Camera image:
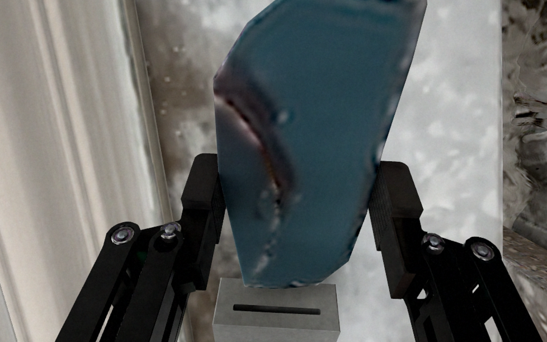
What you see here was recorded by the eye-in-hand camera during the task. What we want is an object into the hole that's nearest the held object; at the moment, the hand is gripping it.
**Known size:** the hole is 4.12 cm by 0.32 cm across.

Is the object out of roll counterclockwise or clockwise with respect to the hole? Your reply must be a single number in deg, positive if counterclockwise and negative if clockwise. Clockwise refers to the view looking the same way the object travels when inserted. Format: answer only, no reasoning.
7
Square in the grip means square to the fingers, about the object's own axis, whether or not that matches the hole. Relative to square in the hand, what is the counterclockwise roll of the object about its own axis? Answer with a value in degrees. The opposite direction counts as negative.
7
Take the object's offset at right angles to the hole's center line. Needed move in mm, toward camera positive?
-4.4 mm
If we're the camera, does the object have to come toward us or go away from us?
away from us
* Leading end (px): [290, 286]
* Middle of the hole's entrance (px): [276, 309]
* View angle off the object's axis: 30°
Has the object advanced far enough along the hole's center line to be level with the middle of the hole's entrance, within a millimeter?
No
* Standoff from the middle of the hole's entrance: 29.7 mm
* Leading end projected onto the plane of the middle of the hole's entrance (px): [285, 320]
